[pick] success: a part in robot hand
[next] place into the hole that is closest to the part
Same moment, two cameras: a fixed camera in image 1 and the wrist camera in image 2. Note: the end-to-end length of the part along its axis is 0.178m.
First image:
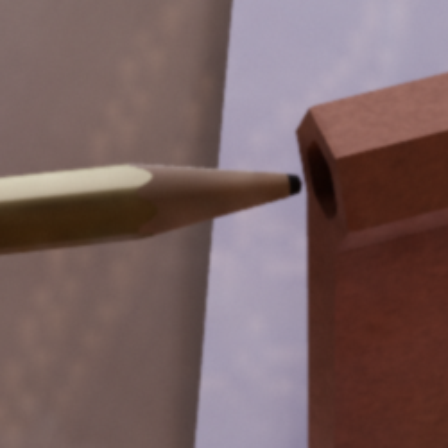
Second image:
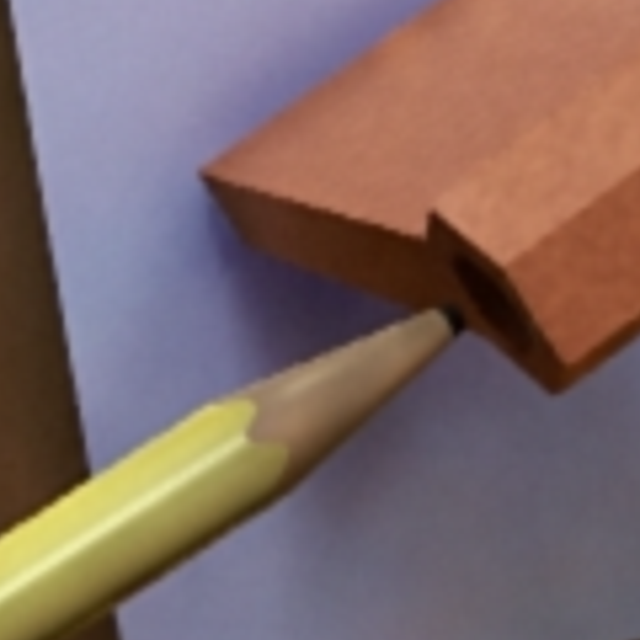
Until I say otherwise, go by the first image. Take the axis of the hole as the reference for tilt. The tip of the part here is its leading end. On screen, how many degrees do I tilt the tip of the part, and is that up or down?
8°, up
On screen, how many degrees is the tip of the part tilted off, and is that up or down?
8°, down
